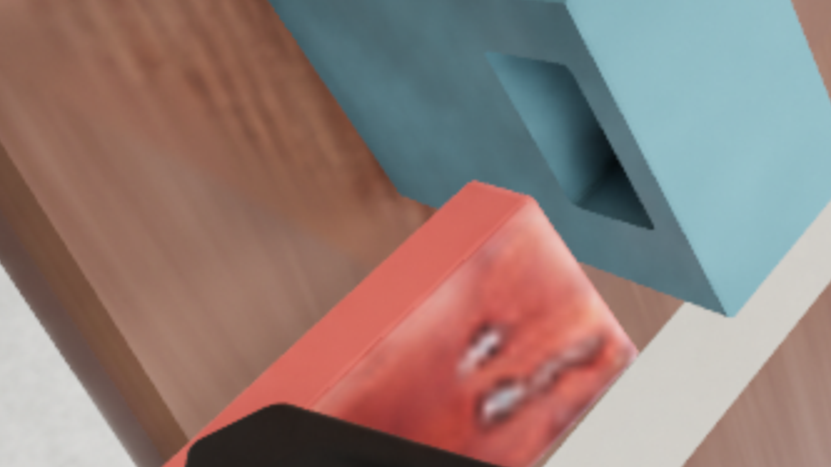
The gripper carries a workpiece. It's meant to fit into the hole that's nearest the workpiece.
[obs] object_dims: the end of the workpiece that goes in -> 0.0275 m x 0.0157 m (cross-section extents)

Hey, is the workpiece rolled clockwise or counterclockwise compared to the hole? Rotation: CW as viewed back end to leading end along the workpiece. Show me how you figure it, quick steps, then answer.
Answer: Across its leading end, its midline runs from (502, 183) to (610, 338)
Matched to the hole, that would run from (511, 186) to (601, 334)
So it's rolled about 8° counterclockwise
Final answer: Counterclockwise

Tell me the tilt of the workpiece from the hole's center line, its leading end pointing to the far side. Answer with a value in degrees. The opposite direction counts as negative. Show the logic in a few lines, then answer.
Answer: If it were straight, the workpiece would be seen about 70° from end-on
It's seen about 73° from end-on
Its back end leans 73 - 70 = 3° to the far side, so its leading end points to the near side
Final answer: -3

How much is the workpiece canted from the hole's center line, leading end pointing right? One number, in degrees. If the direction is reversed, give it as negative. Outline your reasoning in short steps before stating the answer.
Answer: Leading end at (558, 263)
20 mm back along its center line: (446, 373)
If it were straight, that would be at (453, 378)
The difference has a component of 7.6 px left
At about 8.29 px/mm, that's 7.6 / 8.29 = 0.9 mm
Its back end leans asin(0.9 / 20) = 3° that way, so its leading end points right
Final answer: 3

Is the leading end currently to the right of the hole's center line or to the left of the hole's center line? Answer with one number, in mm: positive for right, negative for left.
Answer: 9.6

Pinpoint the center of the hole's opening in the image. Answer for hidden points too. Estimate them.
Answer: (570, 141)

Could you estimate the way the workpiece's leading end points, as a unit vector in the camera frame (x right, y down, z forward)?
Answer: [0.71, -0.65, 0.27]

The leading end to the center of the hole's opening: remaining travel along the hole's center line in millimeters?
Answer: 13.2 mm

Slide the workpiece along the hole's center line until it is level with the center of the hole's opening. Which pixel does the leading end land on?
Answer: (622, 193)
